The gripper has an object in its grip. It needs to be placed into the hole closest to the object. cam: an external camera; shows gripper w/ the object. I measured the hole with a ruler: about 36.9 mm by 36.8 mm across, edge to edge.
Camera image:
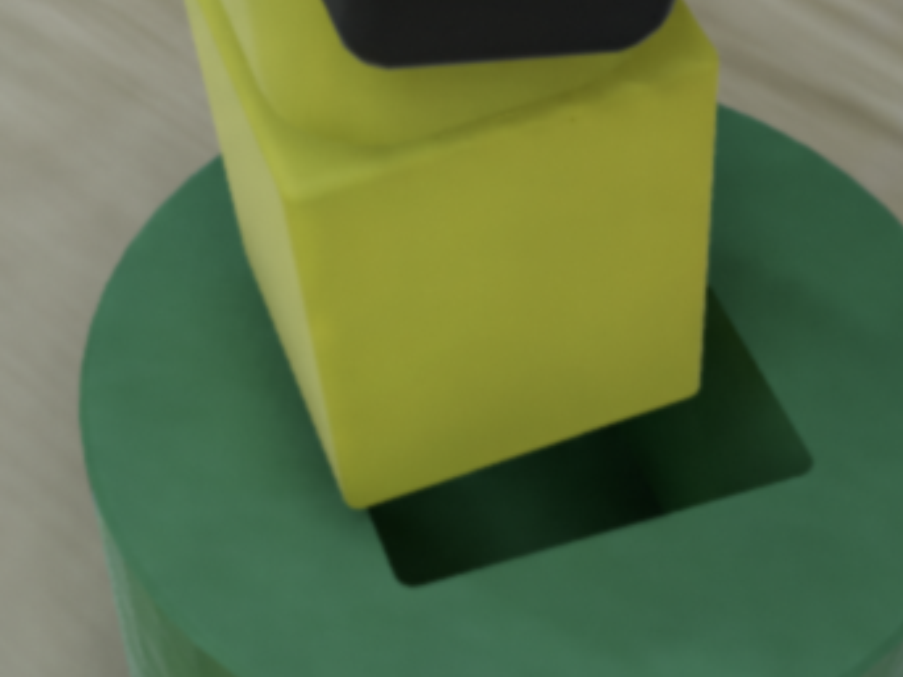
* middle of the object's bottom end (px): (464, 317)
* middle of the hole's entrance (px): (532, 365)
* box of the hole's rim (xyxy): [267, 174, 820, 591]
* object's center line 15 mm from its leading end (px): (452, 200)
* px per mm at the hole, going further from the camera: 8.8
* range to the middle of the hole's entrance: 16.7 cm
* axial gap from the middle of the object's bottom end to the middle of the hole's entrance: 3 mm
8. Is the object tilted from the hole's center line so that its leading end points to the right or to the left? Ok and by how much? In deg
5.1° right
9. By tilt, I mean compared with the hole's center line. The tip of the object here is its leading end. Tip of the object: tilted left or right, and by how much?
Right by 5.1°
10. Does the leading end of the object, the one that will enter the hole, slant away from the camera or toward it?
away
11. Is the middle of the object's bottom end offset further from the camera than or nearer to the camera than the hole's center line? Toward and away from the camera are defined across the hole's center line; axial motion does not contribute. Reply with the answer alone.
further
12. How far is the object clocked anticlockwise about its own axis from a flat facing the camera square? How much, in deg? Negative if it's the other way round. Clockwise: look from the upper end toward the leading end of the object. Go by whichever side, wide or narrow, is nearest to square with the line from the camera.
15.7
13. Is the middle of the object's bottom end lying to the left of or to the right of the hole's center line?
left
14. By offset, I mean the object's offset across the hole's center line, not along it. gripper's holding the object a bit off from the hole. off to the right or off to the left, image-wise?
to the left
